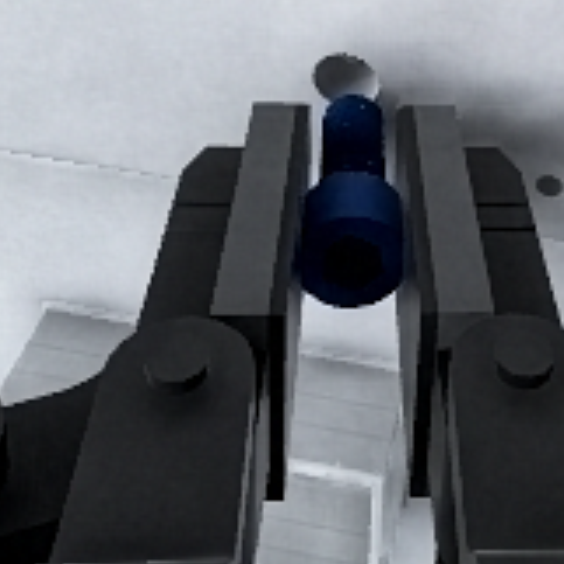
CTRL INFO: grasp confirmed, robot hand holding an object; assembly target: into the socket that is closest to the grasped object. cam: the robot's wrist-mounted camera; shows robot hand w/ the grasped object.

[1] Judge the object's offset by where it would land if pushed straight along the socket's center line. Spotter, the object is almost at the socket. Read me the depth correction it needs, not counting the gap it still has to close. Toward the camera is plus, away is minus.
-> +1.8 mm

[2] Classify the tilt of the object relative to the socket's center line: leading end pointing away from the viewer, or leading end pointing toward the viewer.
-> away

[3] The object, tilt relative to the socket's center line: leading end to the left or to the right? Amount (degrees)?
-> left, 10°
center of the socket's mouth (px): (345, 81)
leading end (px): (353, 118)
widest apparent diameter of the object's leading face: 61 px
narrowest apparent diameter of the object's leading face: 52 px
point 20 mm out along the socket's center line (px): (305, 187)
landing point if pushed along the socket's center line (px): (360, 98)
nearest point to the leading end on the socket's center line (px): (338, 101)
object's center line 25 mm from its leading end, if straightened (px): (301, 264)
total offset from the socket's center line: 3.2 mm
